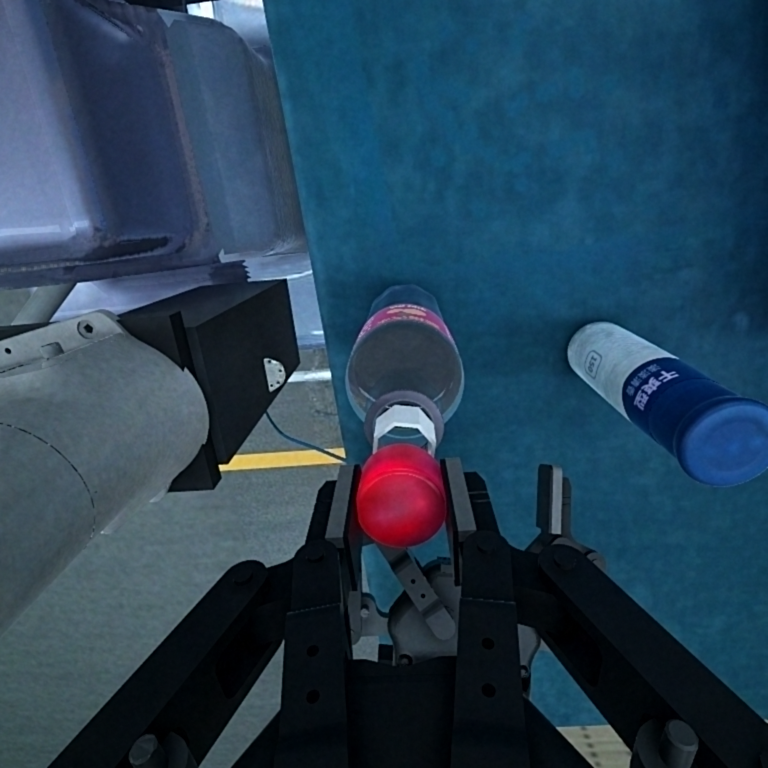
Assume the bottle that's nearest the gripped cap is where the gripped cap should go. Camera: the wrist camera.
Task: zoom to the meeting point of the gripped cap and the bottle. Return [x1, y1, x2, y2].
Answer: [330, 370, 520, 560]
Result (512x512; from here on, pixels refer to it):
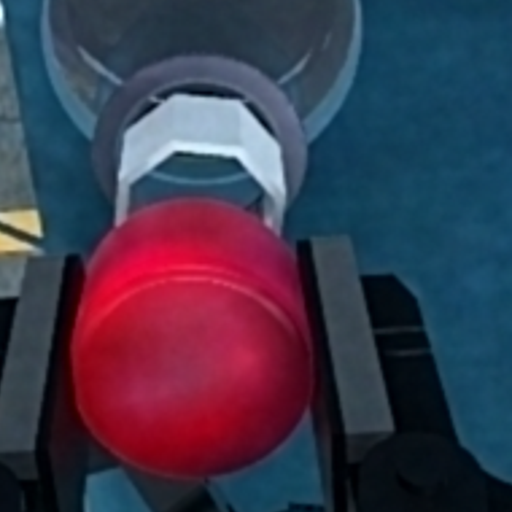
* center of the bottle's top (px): (198, 218)
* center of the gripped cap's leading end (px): (193, 302)
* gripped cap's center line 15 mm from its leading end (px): (191, 359)
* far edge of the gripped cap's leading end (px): (192, 400)
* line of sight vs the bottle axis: 29°
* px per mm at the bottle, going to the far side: 6.5
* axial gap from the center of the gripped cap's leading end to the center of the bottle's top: 6.9 mm
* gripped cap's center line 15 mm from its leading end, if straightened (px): (192, 369)
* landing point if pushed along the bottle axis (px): (194, 275)

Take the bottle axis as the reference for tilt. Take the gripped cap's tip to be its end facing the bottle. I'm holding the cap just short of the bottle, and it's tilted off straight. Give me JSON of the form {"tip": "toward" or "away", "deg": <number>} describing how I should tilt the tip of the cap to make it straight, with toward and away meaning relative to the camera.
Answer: {"tip": "toward", "deg": 5}

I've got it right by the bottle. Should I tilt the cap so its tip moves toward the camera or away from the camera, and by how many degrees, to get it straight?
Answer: Tip toward the camera, 5°

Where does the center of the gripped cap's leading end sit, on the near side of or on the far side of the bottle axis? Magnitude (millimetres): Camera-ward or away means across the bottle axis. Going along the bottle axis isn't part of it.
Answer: far side, 8.9 mm

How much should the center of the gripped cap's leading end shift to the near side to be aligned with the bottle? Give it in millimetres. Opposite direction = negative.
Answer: 8.9
